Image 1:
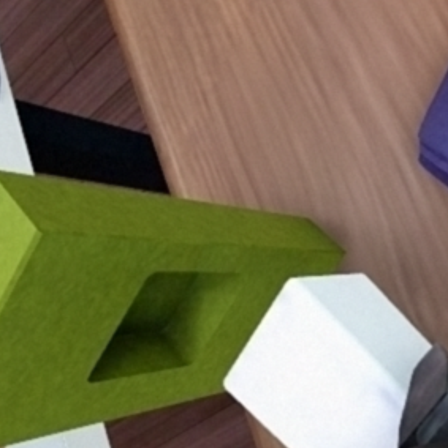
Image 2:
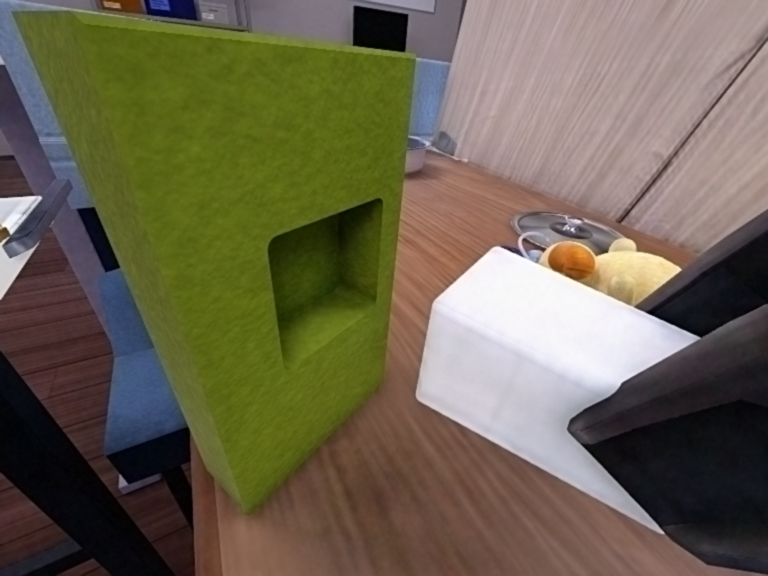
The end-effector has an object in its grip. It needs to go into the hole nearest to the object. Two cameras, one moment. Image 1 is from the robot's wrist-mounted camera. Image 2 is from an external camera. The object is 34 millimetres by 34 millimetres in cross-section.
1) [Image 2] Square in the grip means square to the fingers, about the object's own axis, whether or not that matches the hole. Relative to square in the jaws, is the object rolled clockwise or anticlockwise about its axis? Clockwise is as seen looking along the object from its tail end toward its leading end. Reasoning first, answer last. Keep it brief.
Across its leading end, its midline runs from [443, 362] to [467, 266]
Square in the fingers, that would run from [439, 367] to [471, 263]
So it's rolled about 8° anticlockwise
Answer: Anticlockwise
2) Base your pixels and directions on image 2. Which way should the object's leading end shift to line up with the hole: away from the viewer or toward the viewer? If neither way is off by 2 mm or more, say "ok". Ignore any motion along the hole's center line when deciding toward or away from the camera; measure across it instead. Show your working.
Image 2: leading end at [454, 320], hole at [335, 282]
Image 1: leading end at [295, 323], hole at [174, 324]
Let g be the gap along the axis, d the offset away from image 2's camera, and s the offset downward in image 2
s ≈ -4.8 mm
In image 2 it looks 32.5 mm out along the axis: 0.81 g + 0.58 d + 0.02 s = 32.5
In image 1 it looks 22.1 mm across the axis (right is positive): 1.0 d - 0.06 s = 22.1
Solving: g = 24.6 mm, d = 21.8 mm
Answer: Toward
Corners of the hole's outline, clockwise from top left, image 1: [150, 271], [252, 272], [193, 364], [83, 384]
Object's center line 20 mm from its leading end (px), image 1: [348, 376]
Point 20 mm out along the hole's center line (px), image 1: [218, 375]
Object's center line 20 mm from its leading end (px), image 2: [527, 357]
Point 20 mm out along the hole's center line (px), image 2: [402, 317]
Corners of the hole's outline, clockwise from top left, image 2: [265, 239], [383, 196], [375, 307], [284, 373]
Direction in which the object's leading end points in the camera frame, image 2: [-0.79, -0.40, 0.47]
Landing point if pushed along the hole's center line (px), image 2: [381, 285]
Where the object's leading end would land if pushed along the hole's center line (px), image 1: [239, 265]
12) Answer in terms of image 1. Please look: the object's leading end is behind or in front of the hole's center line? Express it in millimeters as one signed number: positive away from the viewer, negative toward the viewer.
-1.7
